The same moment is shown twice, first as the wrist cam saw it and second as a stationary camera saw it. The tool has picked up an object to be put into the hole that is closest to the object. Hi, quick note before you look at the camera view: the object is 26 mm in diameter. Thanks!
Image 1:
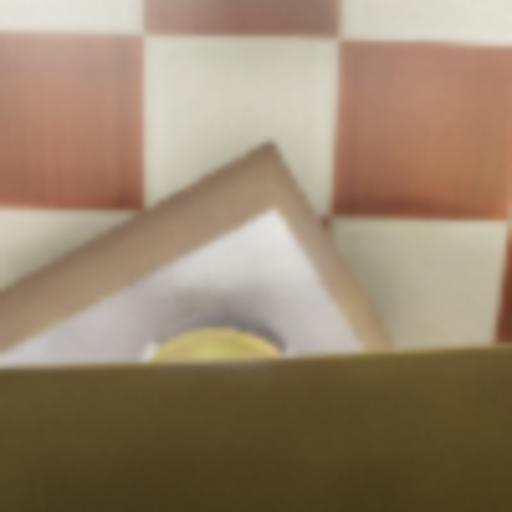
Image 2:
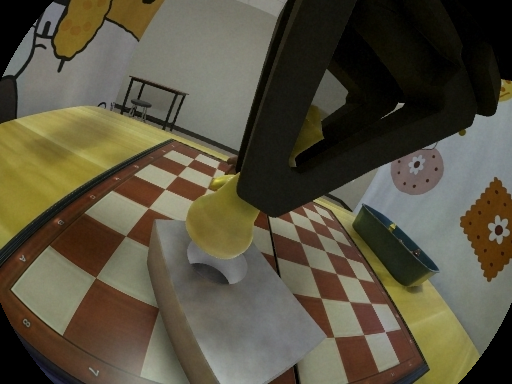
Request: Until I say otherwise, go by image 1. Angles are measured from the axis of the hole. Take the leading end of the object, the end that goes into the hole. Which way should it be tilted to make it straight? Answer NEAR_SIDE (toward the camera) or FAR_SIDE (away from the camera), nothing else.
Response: FAR_SIDE
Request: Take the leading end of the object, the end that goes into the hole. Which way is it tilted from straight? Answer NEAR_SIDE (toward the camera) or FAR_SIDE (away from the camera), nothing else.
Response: NEAR_SIDE
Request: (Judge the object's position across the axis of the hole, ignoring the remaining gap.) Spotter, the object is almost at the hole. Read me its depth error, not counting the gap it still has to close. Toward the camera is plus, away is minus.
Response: +6.0 mm
